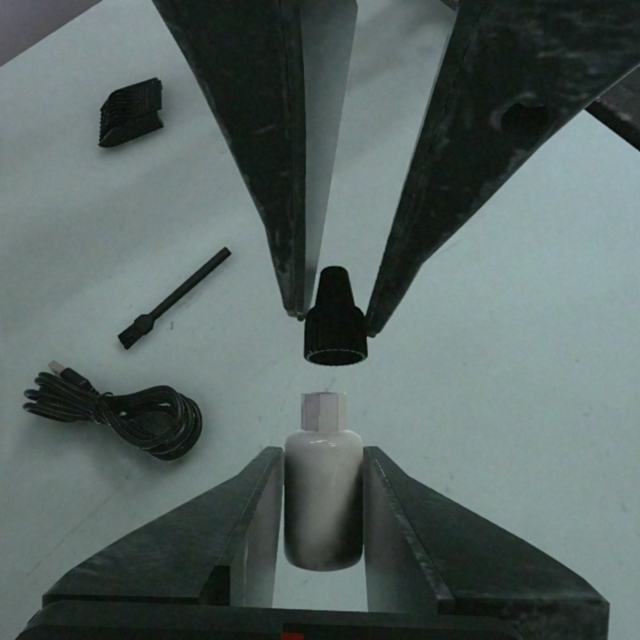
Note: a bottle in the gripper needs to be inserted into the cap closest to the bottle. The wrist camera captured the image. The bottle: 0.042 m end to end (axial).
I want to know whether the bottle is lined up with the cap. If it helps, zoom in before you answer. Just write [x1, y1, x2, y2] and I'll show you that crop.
[190, 270, 490, 570]
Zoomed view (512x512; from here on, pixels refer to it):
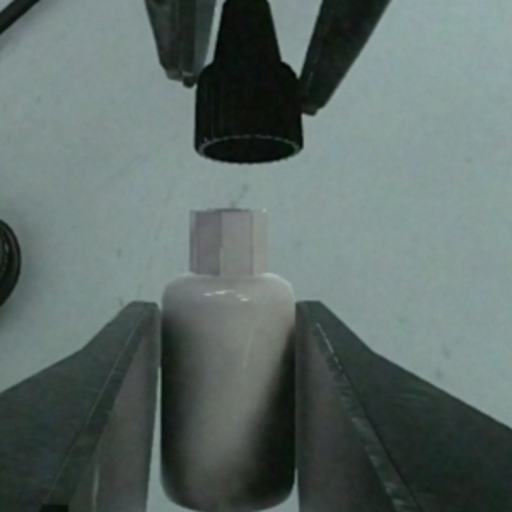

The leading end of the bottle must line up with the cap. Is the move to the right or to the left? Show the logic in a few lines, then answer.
Leading end at [228, 209], cap at [248, 150]
Gap along the axis ≈ 6.5 mm
Pushed straight in, it lands at [228, 168]
Its miss has a component of 21.1 px to the left
Scale that way ≈ 6.69 px/mm
Offset = 21.1 / 6.69 = 3.2 mm
Answer: Right

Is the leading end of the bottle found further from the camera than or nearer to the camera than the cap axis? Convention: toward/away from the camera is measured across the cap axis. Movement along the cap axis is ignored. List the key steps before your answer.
Leading end at [228, 209], cap at [248, 150]
Gap along the axis ≈ 6.5 mm
Pushed straight in, it lands at [228, 168]
Its miss has a component of 17.2 px further from the camera
Scale that way ≈ 1.84 px/mm
Offset = 17.2 / 1.84 = 9.3 mm
Answer: Further

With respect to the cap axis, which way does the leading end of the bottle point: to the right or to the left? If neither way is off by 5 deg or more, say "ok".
ok

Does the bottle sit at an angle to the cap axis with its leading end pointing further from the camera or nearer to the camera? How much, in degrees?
15 deg nearer

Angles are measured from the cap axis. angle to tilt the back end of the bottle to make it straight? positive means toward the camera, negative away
+15°
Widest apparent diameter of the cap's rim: 92 px
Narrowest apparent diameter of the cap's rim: 26 px
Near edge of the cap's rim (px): [249, 136]
